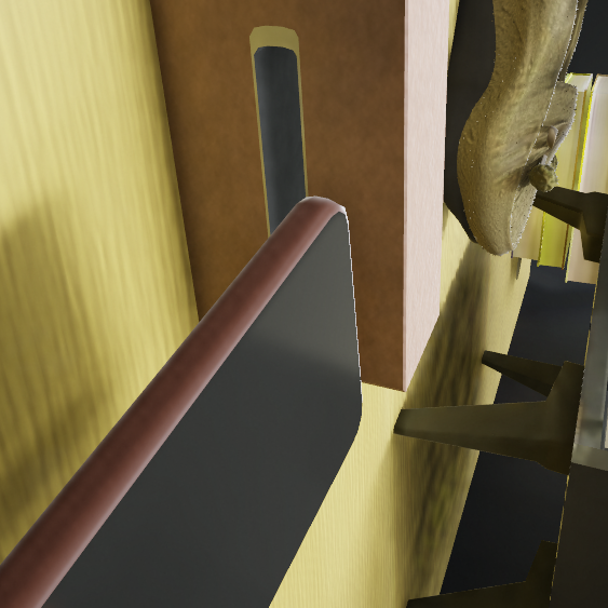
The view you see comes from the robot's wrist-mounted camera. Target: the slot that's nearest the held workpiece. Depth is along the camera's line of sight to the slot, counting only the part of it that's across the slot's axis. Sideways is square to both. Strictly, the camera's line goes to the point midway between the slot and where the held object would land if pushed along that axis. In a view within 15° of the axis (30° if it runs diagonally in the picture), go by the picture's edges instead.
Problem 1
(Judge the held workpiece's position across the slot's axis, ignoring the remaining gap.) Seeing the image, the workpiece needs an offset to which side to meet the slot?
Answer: The left
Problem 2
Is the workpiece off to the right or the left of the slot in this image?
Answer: The right
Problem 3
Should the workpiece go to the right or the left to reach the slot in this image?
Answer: The left
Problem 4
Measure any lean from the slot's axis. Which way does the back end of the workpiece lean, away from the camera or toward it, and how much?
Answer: Away from the camera, 8 degrees.
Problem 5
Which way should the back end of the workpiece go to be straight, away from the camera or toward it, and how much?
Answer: Toward the camera, 8 degrees.
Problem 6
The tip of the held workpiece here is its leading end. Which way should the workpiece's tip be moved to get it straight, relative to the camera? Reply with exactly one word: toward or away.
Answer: away
